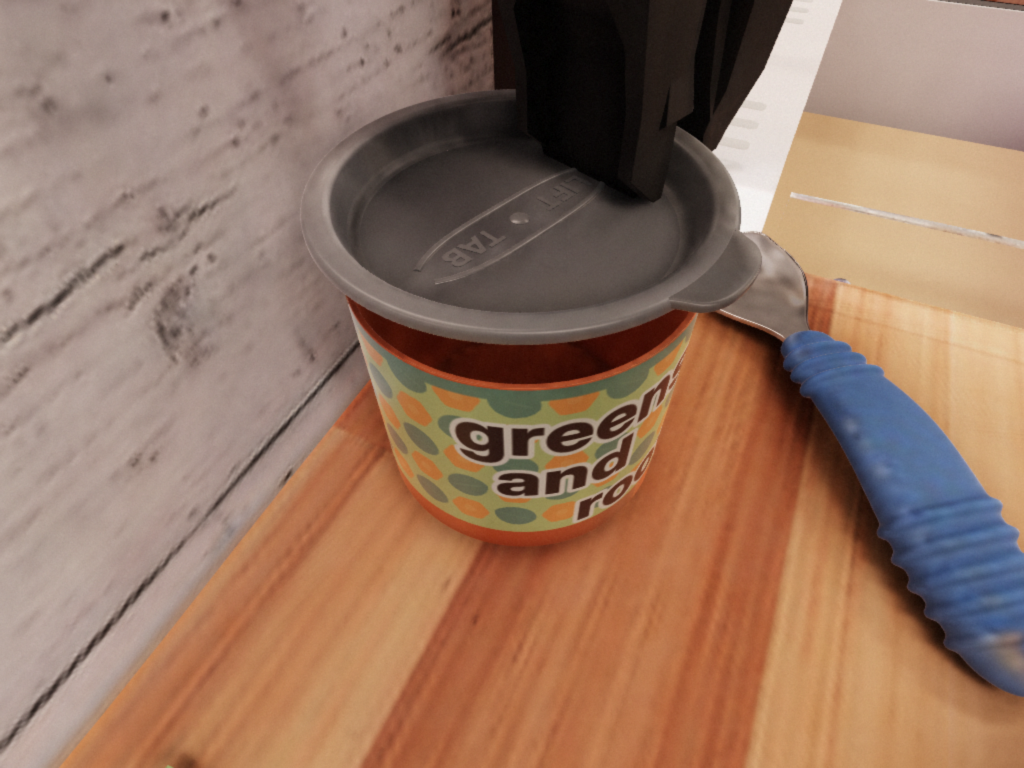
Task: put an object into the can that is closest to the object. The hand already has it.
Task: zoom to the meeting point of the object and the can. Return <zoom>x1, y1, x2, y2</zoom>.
<zoom>330, 0, 930, 600</zoom>
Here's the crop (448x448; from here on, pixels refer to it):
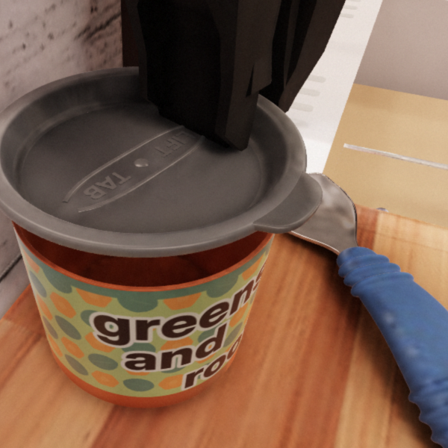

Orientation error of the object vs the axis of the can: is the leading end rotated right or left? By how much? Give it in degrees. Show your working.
Leading end at [141, 164]
10 mm back along its center line: [141, 121]
If it were straight, that would be at [141, 121]
The difference has a component of 0.4 px right
At about 5.04 px/mm, that's 0.4 / 5.04 = 0.1 mm
Its top leans asin(0.1 / 10) = 1° that way, so its leading end points left
Answer: Left, 1°

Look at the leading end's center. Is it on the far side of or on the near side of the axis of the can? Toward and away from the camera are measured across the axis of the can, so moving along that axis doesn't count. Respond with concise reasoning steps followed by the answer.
Leading end at [141, 164], can at [144, 188]
Gap along the axis ≈ 9.0 mm
Pushed straight in, it lands at [141, 198]
Its miss has a component of 9.9 px to the near side
Scale that way ≈ 2.68 px/mm
Offset = 9.9 / 2.68 = 3.7 mm
Answer: Near side

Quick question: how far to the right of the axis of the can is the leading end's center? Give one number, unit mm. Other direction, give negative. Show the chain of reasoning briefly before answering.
Leading end at [141, 164], can at [144, 188]
Gap along the axis ≈ 9.0 mm
Pushed straight in, it lands at [141, 198]
Its miss has a component of 2.9 px left
Scale that way ≈ 4.28 px/mm
Offset = 2.9 / 4.28 = 0.7 mm
Answer: -0.7

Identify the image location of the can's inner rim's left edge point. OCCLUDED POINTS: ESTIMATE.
[15, 188]

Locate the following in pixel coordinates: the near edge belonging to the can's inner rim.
[144, 286]

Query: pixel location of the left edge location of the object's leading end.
[17, 164]

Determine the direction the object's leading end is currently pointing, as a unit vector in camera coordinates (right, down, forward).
[0.00, 0.65, 0.76]

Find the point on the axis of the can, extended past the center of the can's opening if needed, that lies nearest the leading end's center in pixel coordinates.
[144, 155]
